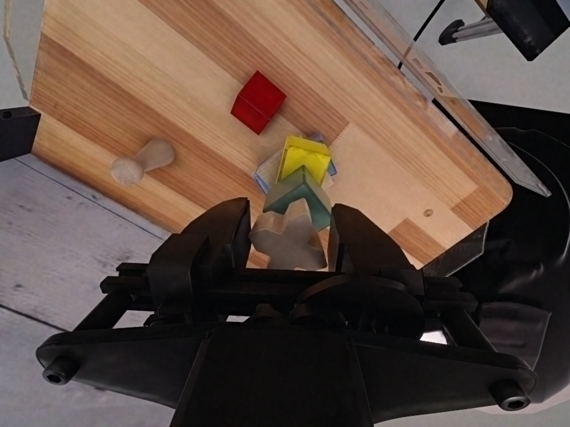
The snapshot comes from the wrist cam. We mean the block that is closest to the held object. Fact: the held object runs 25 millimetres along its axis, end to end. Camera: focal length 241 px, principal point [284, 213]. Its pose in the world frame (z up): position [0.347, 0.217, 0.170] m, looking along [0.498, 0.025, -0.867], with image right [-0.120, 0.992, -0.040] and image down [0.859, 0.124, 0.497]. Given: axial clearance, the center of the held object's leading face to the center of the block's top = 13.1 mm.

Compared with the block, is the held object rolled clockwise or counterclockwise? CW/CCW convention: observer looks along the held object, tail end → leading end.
clockwise
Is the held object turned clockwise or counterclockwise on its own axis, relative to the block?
clockwise
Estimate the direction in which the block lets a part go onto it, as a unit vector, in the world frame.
[0.00, 0.00, -1.00]
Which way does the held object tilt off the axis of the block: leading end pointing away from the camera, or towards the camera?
away
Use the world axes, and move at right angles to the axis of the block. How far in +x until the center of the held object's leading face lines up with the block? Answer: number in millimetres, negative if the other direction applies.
0.6
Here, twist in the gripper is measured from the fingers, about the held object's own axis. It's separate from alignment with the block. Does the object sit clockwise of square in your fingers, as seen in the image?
No
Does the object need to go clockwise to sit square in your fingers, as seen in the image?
Yes
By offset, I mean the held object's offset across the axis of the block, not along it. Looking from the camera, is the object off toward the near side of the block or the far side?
Near side
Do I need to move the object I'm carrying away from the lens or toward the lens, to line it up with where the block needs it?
I need to move it away from the lens.
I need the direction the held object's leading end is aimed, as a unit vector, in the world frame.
[0.23, 0.03, -0.97]
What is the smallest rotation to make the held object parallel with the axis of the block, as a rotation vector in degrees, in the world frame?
[-2, 13, 0]
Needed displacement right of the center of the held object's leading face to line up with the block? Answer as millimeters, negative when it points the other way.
4.6
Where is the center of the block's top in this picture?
[299, 217]
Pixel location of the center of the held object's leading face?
[290, 228]
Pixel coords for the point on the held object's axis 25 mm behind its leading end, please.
[288, 251]
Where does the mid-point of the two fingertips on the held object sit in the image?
[290, 222]
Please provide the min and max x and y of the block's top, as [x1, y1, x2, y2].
[261, 181, 337, 247]
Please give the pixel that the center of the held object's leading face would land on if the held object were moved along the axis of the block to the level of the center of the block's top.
[290, 215]
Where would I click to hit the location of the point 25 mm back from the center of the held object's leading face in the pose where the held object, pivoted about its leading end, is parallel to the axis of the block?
[288, 263]
